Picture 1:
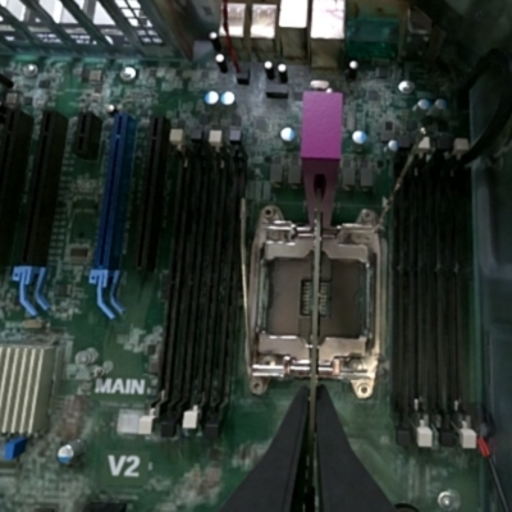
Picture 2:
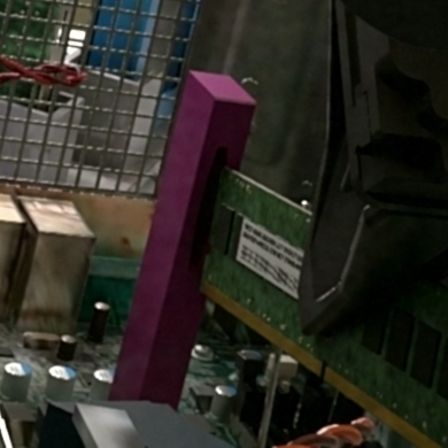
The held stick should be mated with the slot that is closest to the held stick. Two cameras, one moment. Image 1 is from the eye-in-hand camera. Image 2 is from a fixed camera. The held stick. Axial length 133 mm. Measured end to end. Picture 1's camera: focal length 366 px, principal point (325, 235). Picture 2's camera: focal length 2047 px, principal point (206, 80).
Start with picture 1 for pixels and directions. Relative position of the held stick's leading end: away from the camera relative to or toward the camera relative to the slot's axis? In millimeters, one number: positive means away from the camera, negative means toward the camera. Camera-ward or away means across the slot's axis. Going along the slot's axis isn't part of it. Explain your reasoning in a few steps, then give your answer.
Picture 1: leading end at (319, 207), slot at (319, 188)
Picture 2: leading end at (213, 228), slot at (207, 209)
Let g be the gap along the axis, d the offset away from picture 1's camera, and s the offset to the right in picture 1
s ≈ 0.0 mm
In picture 1 it looks 6.6 mm out along the axis: 0.96 g + 0.28 d = 6.6
In picture 2 it looks -2.1 mm across the axis (right is positive): -0.78 d + 0.63 s = -2.1
Solving: g = 6.1 mm, d = 2.7 mm
=> +2.7
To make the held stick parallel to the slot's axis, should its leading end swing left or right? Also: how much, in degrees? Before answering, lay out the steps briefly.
Leading end at (319, 207)
50 mm back along its center line: (314, 352)
If it were straight, that would be at (313, 350)
The difference has a component of 1.2 px right
At about 3.04 px/mm, that's 1.2 / 3.04 = 0.4 mm
Its tail end leans asin(0.4 / 50) = 0° that way
=> 0°
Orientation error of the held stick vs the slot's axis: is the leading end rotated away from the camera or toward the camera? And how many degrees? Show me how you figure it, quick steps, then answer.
If it were straight, the held stick would be seen about 77° from end-on
It's seen about 67° from end-on
Its tail end leans 77 - 67 = 10° toward the camera, so its leading end points away from the camera
=> away, 10°
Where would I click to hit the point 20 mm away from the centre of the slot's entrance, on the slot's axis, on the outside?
(317, 244)
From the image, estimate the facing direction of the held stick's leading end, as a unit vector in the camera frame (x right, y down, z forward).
[0.02, -0.95, 0.32]
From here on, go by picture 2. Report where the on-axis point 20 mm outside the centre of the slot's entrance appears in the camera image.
(234, 240)
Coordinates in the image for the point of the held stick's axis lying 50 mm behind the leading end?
(295, 280)
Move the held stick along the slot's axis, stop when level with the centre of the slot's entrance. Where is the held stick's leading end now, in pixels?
(205, 219)
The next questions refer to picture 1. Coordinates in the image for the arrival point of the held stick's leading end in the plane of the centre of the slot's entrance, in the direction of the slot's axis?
(319, 190)
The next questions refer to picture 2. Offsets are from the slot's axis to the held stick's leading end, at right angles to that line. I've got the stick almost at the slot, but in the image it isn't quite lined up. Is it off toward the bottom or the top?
bottom
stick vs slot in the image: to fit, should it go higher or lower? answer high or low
high
